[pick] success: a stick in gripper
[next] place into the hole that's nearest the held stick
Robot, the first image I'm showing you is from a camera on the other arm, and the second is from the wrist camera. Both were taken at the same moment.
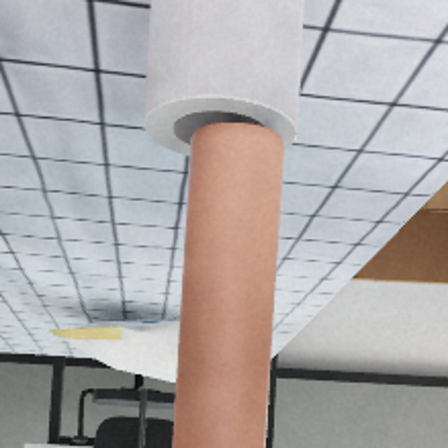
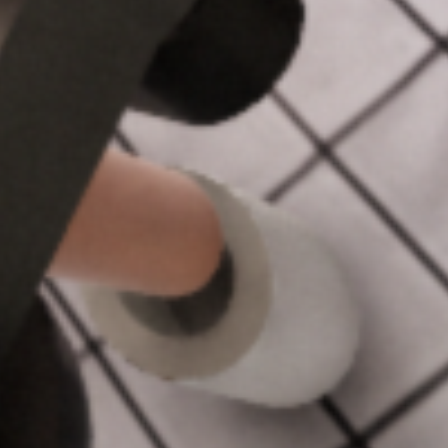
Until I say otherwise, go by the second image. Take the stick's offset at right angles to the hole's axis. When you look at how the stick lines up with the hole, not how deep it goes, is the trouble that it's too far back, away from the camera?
Yes

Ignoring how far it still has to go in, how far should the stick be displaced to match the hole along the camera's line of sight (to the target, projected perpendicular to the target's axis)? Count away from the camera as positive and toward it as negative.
-2.1 mm

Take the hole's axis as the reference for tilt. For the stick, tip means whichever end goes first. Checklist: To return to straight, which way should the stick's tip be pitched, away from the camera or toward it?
The tip should be pitched 5° toward the camera.

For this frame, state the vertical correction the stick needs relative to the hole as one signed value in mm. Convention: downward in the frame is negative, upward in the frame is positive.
-6.8 mm

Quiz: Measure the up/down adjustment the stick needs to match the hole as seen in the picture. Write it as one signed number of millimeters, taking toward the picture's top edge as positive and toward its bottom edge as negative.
-6.8 mm

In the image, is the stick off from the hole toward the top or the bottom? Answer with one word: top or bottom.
top

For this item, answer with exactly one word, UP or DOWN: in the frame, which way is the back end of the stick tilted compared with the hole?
DOWN

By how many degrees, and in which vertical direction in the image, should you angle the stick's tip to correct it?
2° down

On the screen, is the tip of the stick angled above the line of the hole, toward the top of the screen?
Yes
